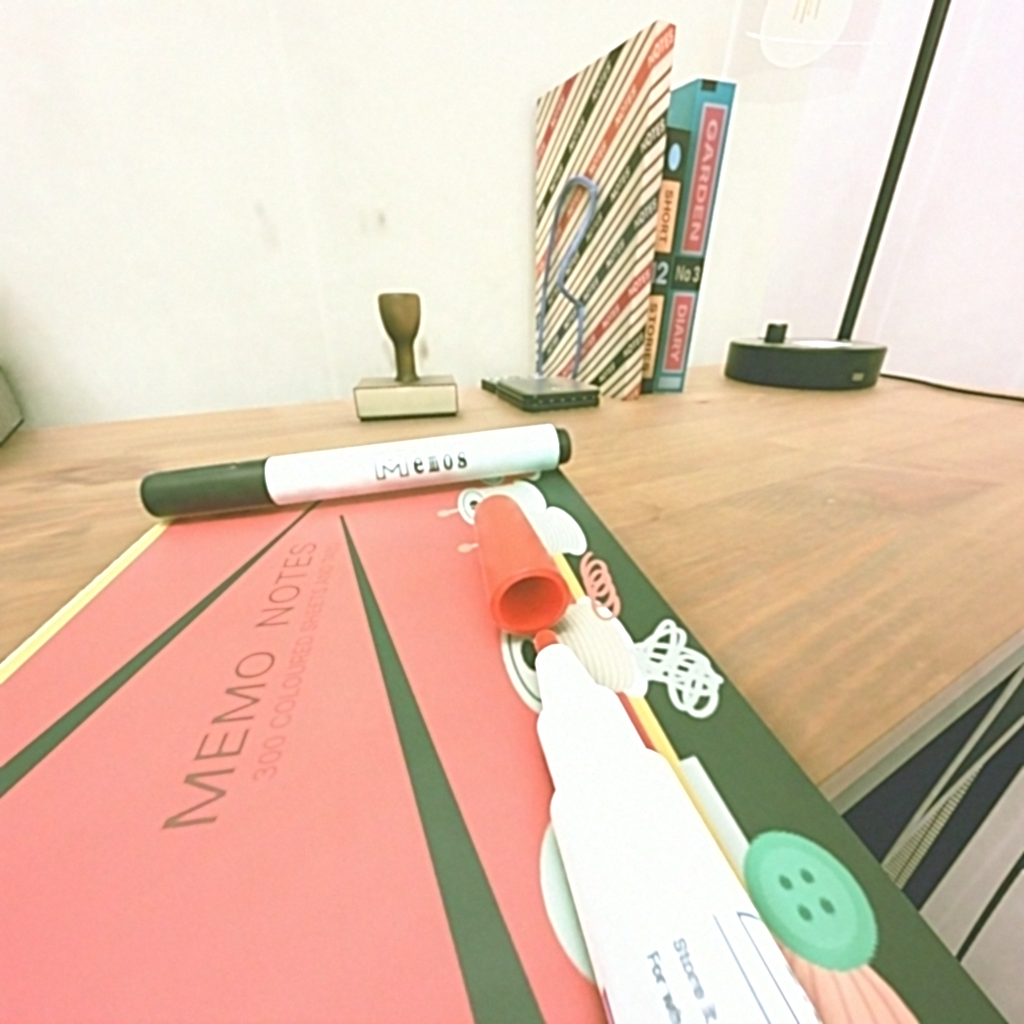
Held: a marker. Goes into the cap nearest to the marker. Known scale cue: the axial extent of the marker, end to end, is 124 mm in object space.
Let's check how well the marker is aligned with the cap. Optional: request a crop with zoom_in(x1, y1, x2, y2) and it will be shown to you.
zoom_in(390, 510, 680, 800)
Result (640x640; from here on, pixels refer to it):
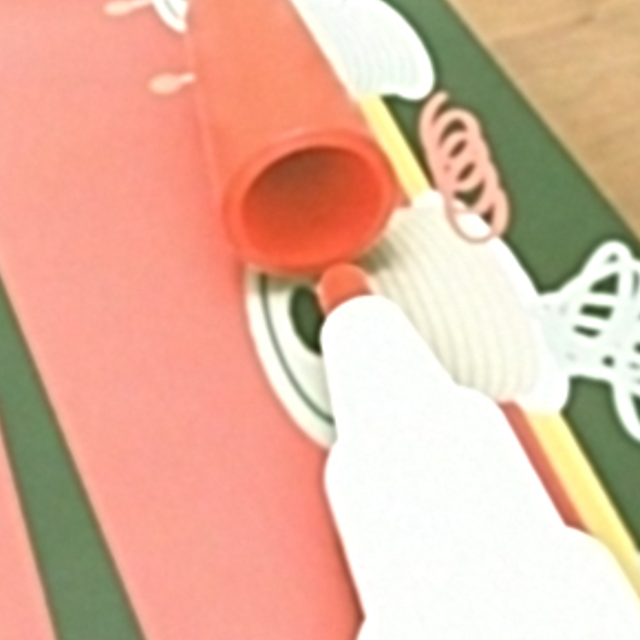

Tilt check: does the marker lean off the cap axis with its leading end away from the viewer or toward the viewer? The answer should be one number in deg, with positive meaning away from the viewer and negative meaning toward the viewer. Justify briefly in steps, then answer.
If it were straight, the marker would be seen about 45° from end-on
It's seen about 42° from end-on
Its back end leans 45 - 42 = 3° toward the viewer, so its leading end points away from the viewer
So: 3

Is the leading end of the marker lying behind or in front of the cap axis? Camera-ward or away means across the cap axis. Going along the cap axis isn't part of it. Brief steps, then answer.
Leading end at (340, 280), cap at (312, 205)
Gap along the axis ≈ 5.1 mm
Pushed straight in, it lands at (324, 238)
Its miss has a component of 34.7 px away from the viewer
Scale that way ≈ 9.13 px/mm
Offset = 34.7 / 9.13 = 3.8 mm
So: behind

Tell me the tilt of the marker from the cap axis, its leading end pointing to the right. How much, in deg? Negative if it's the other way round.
-1
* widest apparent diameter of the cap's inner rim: 148 px
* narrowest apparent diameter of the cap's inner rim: 113 px
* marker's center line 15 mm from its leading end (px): (402, 425)
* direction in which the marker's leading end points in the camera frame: [-0.21, -0.39, 0.90]
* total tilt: 4 degrees
